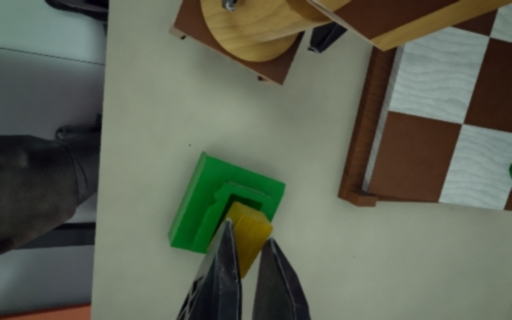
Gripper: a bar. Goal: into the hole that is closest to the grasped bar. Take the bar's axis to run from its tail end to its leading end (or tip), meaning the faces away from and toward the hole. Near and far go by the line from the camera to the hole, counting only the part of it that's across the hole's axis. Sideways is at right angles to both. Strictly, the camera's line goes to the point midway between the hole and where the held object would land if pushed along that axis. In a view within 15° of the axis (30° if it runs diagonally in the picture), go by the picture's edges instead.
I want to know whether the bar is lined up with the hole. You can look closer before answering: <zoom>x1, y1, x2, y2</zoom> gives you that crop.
<zoom>160, 130, 300, 270</zoom>
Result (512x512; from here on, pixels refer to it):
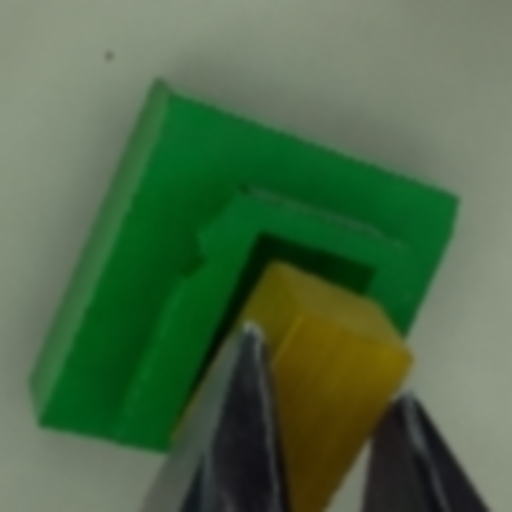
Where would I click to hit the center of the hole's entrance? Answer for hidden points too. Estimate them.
[277, 347]
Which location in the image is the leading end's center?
[274, 369]
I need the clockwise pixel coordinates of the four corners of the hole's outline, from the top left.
[258, 228], [378, 266], [294, 457], [170, 432]
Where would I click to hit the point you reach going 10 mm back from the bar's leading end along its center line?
[294, 414]
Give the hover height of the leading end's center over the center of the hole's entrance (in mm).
3.8 mm
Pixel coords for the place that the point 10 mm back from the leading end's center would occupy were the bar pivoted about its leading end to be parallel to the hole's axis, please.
[302, 410]
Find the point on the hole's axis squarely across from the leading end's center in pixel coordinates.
[286, 361]
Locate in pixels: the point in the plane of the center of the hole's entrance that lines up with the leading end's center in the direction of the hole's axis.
[265, 355]
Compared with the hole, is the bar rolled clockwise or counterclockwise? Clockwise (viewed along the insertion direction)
clockwise
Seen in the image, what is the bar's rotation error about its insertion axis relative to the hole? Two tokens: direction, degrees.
clockwise 5
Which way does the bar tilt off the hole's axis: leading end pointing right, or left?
right
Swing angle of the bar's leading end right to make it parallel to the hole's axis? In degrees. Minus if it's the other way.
-6
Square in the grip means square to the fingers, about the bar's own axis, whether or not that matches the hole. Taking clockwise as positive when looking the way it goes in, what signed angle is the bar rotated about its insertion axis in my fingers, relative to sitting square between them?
8°
